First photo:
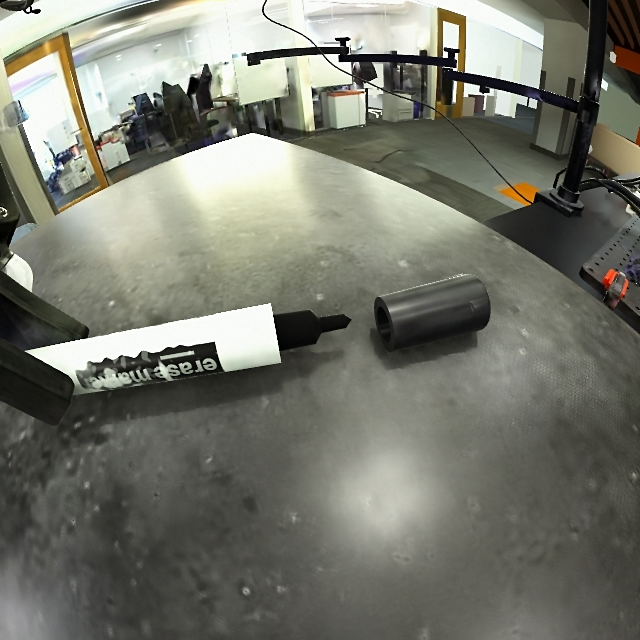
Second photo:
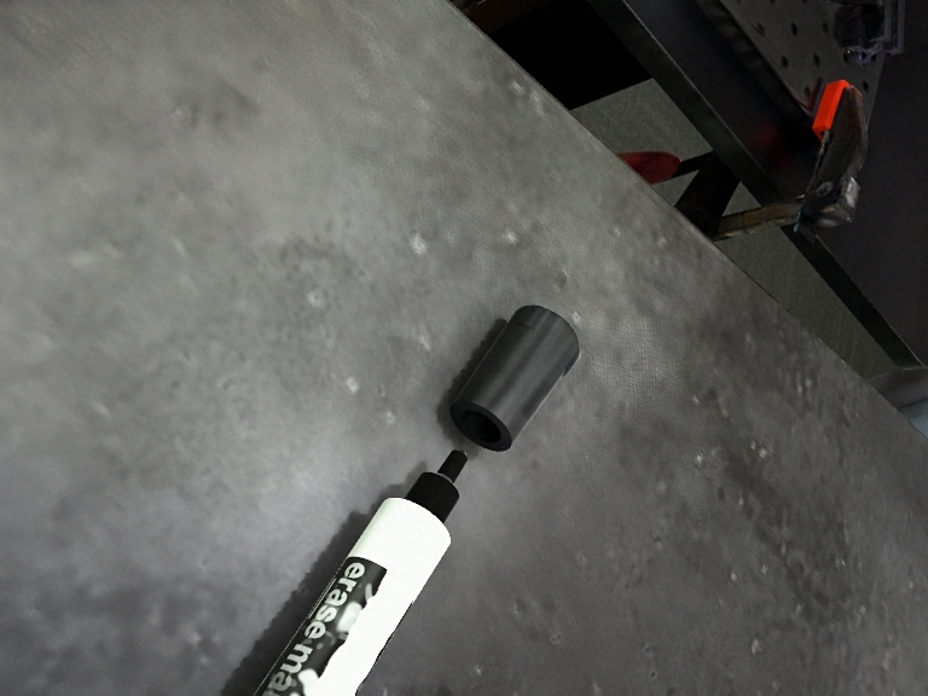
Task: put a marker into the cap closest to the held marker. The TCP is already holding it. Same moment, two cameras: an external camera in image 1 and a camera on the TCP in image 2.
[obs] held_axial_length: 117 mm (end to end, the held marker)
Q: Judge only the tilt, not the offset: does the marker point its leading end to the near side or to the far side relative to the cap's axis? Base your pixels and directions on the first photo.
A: far side
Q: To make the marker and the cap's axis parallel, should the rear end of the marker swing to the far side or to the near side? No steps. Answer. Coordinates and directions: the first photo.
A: far side
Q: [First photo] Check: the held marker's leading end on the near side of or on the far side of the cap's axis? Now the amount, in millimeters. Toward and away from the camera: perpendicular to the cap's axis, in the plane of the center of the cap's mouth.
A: near side, 1.0 mm
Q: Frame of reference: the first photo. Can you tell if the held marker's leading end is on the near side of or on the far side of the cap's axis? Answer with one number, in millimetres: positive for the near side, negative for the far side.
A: 1.0
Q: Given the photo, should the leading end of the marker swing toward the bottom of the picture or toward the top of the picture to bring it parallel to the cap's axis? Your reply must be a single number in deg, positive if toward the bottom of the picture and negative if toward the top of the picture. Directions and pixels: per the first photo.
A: -3
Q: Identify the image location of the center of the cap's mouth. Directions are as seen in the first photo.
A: [383, 324]
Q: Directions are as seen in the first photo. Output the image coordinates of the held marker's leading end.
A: [351, 319]
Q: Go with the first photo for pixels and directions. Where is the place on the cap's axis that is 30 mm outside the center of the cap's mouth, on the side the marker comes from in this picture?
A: [279, 349]
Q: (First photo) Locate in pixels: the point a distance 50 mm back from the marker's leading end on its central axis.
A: [172, 351]
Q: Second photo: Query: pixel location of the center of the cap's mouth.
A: [480, 426]
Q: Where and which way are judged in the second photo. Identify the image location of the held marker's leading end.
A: [463, 449]
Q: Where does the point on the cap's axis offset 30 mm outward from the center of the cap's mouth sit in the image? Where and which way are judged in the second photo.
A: [407, 530]
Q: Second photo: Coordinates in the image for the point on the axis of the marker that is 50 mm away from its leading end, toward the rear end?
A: [339, 643]
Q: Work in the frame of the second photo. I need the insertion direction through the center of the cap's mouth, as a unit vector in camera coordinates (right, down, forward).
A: [0.51, -0.68, 0.53]
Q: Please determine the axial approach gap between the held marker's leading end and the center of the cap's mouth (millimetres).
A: 9.0 mm
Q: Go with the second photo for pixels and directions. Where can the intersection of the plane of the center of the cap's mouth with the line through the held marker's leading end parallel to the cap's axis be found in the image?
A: [484, 419]
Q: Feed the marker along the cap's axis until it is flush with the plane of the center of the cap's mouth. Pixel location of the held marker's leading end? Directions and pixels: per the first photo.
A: [381, 312]
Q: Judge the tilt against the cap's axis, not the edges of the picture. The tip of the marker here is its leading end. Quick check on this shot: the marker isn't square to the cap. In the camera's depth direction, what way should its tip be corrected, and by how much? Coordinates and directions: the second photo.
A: Toward the camera, 4°
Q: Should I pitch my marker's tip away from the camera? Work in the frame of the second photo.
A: No.
